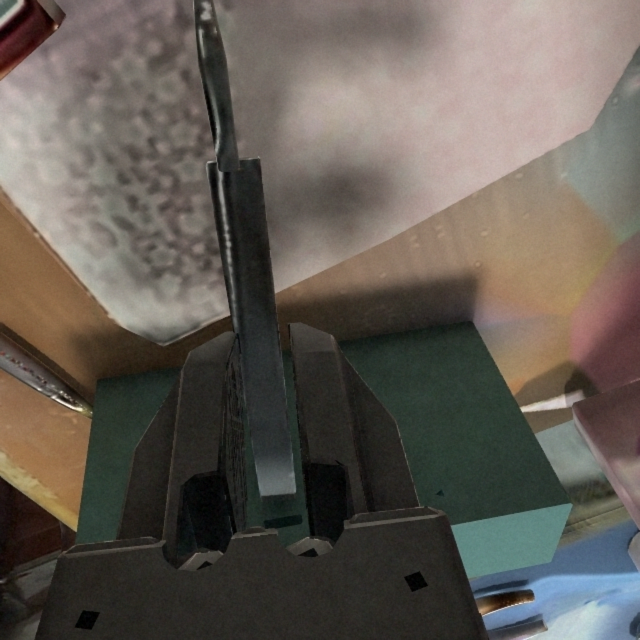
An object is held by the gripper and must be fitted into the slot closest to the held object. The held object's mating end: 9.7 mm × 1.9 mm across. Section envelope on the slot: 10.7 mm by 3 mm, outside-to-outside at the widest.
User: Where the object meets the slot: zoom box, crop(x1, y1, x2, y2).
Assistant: crop(220, 410, 390, 580)
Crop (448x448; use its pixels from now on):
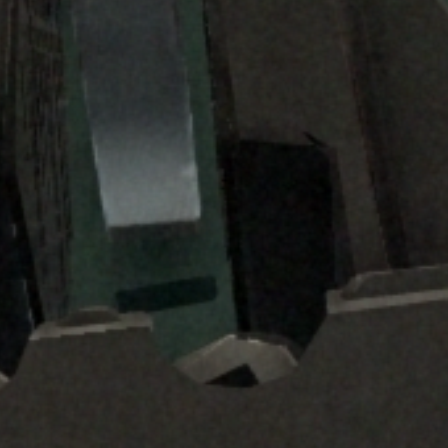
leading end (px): (156, 234)
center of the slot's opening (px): (164, 296)
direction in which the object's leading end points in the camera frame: [0.05, 0.80, 0.60]
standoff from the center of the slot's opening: 1.1 mm
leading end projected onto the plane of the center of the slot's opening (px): (157, 240)
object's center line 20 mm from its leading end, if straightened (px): (135, 114)

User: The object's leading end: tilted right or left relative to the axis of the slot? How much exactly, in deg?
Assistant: 1 deg left

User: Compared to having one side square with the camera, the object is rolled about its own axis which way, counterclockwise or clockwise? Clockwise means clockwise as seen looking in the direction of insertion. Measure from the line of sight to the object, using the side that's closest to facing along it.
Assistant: clockwise

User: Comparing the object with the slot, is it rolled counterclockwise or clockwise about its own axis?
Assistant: clockwise

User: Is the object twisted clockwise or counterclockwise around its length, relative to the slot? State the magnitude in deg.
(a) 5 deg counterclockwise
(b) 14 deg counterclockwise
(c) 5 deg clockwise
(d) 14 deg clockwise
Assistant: c

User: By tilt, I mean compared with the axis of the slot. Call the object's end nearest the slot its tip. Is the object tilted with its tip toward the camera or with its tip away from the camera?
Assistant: It's tilted 4° with its tip toward the camera.

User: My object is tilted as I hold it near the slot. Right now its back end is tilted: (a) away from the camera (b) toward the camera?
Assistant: a

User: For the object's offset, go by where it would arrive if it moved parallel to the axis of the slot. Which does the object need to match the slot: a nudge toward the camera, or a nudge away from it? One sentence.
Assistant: It needs a nudge toward the camera.

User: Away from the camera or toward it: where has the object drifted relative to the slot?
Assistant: Away from it
